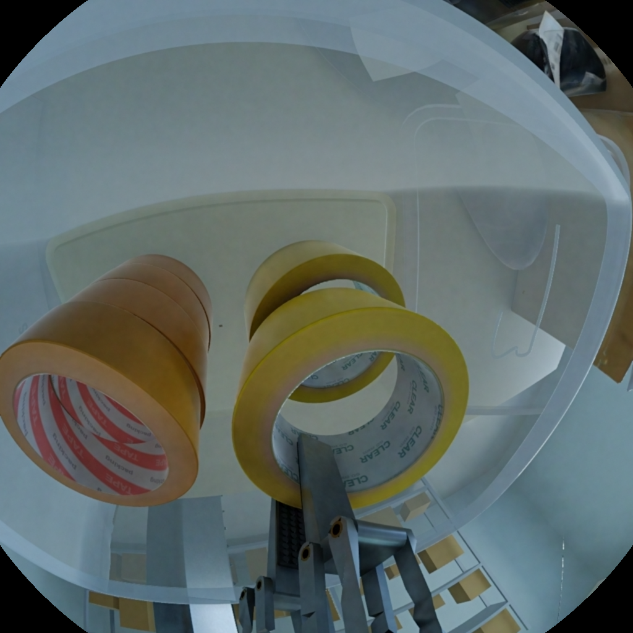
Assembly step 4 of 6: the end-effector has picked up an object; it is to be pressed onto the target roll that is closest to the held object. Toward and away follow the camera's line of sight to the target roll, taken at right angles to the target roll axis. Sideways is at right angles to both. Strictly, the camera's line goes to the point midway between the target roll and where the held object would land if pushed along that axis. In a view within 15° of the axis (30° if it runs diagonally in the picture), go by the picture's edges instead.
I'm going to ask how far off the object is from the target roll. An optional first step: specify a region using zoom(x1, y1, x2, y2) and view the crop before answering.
zoom(110, 220, 420, 530)
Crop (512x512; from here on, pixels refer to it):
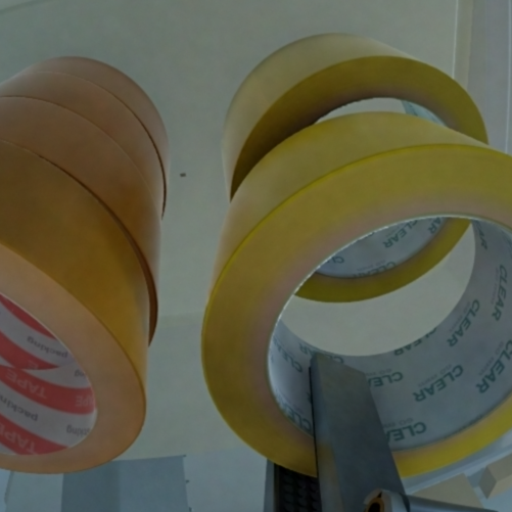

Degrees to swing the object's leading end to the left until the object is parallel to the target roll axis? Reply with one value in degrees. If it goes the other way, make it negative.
1

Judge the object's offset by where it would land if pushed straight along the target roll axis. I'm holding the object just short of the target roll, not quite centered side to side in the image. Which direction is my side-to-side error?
Leftward.

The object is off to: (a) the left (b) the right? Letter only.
a

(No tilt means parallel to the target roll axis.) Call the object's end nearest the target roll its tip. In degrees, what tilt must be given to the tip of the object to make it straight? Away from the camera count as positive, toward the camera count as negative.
-13°

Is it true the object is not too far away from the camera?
No

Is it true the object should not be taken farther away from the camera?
Yes

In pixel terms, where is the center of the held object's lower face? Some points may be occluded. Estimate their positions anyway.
(371, 262)

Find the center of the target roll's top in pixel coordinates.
(372, 196)

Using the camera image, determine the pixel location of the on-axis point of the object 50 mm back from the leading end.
(410, 334)

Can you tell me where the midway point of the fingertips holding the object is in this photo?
(317, 398)

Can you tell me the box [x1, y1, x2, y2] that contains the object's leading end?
[218, 111, 505, 377]

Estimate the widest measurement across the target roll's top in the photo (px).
277 px

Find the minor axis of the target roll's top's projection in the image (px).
228 px

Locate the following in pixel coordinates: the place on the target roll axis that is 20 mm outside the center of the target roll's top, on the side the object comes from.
(391, 221)

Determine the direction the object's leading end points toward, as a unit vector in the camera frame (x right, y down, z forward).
[-0.17, -0.23, 0.96]

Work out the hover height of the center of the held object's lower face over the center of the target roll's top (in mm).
20.4 mm

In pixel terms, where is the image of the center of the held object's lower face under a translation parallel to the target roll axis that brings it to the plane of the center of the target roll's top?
(355, 234)

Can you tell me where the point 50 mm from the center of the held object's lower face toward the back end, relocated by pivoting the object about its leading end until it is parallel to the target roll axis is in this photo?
(426, 353)
